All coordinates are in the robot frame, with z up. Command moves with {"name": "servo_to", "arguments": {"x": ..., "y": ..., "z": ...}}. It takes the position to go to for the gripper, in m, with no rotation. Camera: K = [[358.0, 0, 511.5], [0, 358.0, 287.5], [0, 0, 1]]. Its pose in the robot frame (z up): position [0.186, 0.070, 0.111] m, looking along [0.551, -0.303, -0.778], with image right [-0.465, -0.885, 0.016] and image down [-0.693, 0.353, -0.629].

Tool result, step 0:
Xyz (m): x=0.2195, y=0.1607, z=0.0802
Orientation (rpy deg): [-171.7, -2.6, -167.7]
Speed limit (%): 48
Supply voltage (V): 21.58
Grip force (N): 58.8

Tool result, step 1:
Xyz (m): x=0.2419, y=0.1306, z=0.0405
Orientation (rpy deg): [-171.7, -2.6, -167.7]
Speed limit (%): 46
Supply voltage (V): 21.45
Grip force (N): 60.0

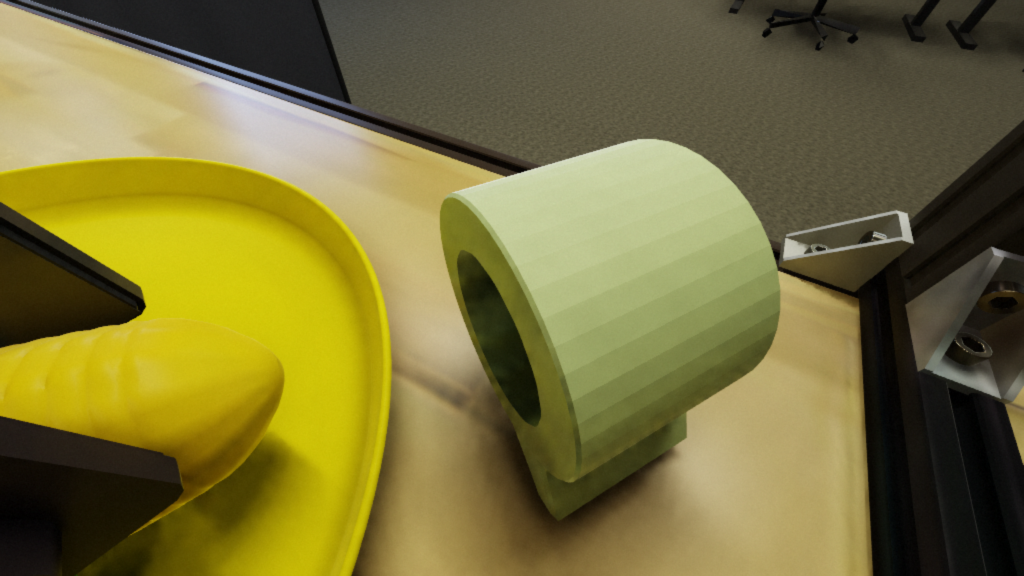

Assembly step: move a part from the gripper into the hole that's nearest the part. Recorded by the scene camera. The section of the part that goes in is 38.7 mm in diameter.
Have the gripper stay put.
{"name": "servo_to", "arguments": {"x": 0.2419, "y": 0.1306, "z": 0.0405}}

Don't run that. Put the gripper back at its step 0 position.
{"name": "servo_to", "arguments": {"x": 0.2195, "y": 0.1607, "z": 0.0802}}

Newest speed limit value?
46%
